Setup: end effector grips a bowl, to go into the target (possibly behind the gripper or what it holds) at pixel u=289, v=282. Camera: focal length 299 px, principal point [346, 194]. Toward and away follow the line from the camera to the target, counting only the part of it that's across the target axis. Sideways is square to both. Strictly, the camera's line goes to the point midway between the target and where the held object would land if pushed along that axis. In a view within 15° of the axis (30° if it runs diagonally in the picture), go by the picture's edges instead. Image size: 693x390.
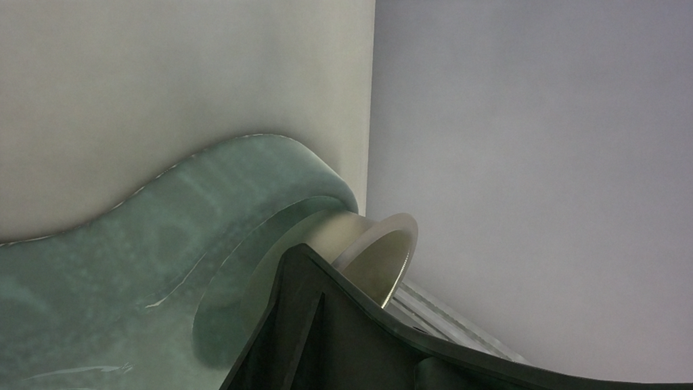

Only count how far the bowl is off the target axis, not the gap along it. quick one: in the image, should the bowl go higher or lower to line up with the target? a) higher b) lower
b
